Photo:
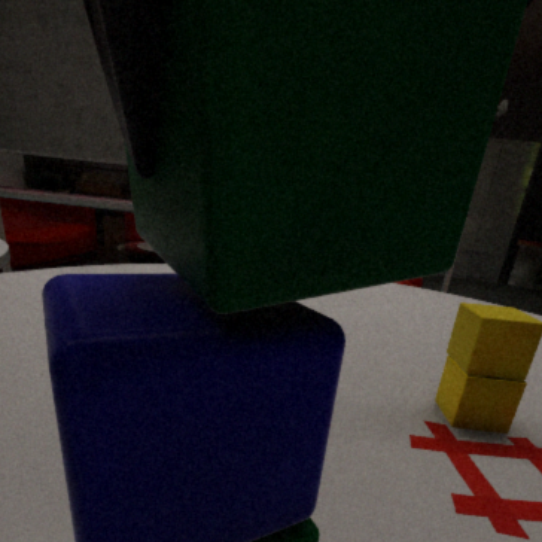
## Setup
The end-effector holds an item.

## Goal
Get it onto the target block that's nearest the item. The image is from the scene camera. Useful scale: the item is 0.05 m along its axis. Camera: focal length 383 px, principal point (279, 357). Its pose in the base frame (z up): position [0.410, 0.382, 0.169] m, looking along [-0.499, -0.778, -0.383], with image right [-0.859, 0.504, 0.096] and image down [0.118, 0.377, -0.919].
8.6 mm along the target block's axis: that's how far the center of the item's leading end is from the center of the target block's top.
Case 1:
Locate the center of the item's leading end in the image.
(281, 254)
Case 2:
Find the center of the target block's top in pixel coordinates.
(184, 293)
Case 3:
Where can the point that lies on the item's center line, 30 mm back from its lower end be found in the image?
(288, 82)
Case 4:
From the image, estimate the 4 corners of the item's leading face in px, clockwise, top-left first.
(136, 237), (312, 223), (455, 275), (215, 321)
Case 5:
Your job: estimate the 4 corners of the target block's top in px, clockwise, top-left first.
(48, 271), (240, 270), (344, 319), (60, 344)
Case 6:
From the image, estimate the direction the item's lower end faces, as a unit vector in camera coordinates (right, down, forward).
[-0.04, 0.86, 0.51]
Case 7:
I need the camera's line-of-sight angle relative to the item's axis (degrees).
74.3°
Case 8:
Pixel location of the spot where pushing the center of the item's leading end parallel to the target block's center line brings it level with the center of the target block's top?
(277, 294)
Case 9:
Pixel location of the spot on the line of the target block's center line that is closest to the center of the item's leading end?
(184, 250)
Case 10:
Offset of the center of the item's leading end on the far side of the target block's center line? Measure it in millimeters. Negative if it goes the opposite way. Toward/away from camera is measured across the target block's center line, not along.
5.1
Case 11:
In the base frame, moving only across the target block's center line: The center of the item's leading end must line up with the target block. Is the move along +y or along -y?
-y
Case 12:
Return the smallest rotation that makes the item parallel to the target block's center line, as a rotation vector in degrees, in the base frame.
[5, -7, 0]
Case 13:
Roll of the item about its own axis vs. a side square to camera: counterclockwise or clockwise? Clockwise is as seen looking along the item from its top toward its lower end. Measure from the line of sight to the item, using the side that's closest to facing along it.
Counterclockwise
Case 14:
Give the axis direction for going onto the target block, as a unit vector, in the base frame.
[0.00, 0.00, -1.00]
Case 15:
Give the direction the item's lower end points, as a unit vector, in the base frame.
[-0.12, -0.09, -0.99]
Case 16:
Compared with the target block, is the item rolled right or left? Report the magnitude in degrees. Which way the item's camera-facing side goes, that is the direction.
Left, 0.3°
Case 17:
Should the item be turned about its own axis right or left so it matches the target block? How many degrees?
Right, 0.3°
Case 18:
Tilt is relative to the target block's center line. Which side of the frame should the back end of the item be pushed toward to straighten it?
Right
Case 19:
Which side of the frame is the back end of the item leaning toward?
Left
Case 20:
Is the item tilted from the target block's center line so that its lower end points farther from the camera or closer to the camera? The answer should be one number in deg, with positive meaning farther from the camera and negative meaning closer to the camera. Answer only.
7.8
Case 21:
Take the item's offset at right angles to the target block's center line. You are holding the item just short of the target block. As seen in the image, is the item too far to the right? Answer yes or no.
Yes
